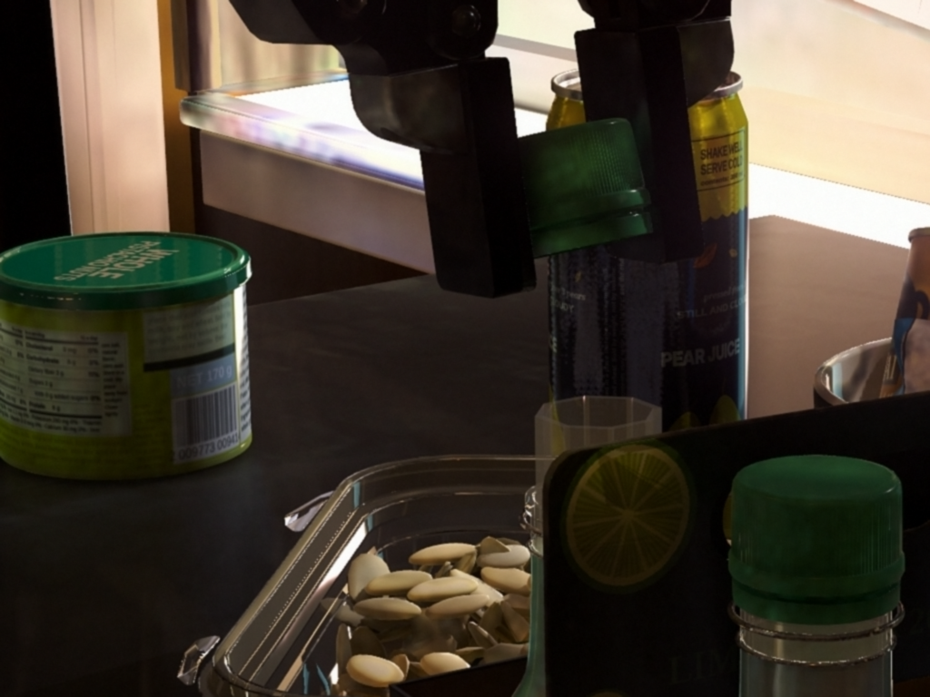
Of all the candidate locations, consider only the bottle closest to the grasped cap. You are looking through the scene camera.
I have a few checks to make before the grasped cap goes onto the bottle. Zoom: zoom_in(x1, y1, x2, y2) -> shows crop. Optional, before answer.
zoom_in(380, 0, 860, 480)
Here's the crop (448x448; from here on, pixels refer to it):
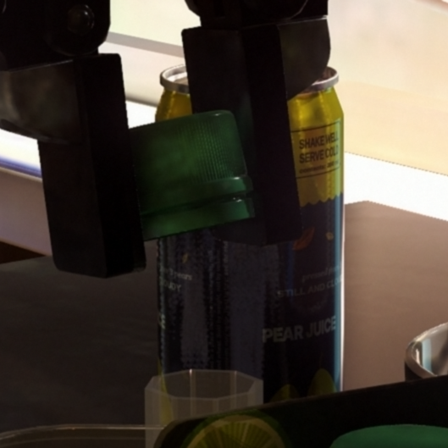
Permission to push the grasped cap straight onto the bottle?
No. Swing the grasped cap's top 11 degrees right and 14 degrees to the near side, pivoting on its bottom. Move the grasped cap 3.0 mm right and 2.4 mm to the near side. Then push it straight on.
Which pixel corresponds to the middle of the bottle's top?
(204, 384)
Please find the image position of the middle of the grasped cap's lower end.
(184, 232)
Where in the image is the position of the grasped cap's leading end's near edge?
(181, 232)
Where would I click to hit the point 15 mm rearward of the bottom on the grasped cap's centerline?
(166, 147)
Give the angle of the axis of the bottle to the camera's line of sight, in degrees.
74 degrees
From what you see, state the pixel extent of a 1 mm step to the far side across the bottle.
1.6
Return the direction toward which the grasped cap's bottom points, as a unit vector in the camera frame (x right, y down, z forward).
[0.21, 0.98, 0.01]
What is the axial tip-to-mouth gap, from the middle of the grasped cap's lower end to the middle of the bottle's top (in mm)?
26.5 mm
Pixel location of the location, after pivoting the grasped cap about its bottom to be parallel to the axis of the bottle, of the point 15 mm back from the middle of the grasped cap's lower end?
(183, 146)
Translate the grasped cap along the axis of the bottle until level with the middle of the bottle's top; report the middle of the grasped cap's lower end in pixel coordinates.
(186, 380)
